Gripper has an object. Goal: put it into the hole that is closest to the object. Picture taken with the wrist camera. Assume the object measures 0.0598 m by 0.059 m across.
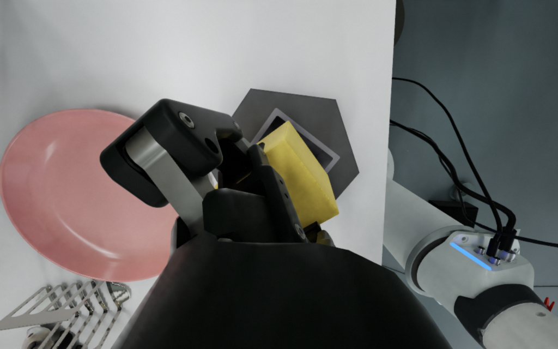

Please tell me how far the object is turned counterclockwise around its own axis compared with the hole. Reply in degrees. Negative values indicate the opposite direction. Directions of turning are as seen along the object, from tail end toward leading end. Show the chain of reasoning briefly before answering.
Across its leading end, its midline runs from (260, 140) to (300, 192)
Matched to the hole, that would run from (253, 147) to (307, 186)
So it's rolled about 16° clockwise
Answer: -16
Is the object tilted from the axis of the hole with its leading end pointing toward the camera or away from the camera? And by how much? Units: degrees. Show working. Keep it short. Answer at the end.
Leading end at (281, 167)
10 mm back along its center line: (280, 171)
If it were straight, that would be at (282, 171)
The difference has a component of 0.3 px away from the camera
At about 1.13 px/mm, that's 0.3 / 1.13 = 0.3 mm
Its tail end leans asin(0.3 / 10) = 2° that way, so its leading end points toward the camera
Answer: toward, 2°
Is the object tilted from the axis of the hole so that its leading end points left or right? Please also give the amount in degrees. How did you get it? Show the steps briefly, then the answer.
Leading end at (281, 167)
10 mm back along its center line: (280, 171)
If it were straight, that would be at (282, 171)
The difference has a component of 2.0 px left
At about 1.19 px/mm, that's 2.0 / 1.19 = 1.7 mm
Its tail end leans asin(1.7 / 10) = 10° that way, so its leading end points right
Answer: right, 10°
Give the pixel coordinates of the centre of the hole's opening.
(284, 165)
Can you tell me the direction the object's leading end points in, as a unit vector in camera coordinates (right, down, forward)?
[0.07, -0.39, 0.92]
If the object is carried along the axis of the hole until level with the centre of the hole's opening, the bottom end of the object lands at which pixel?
(280, 165)
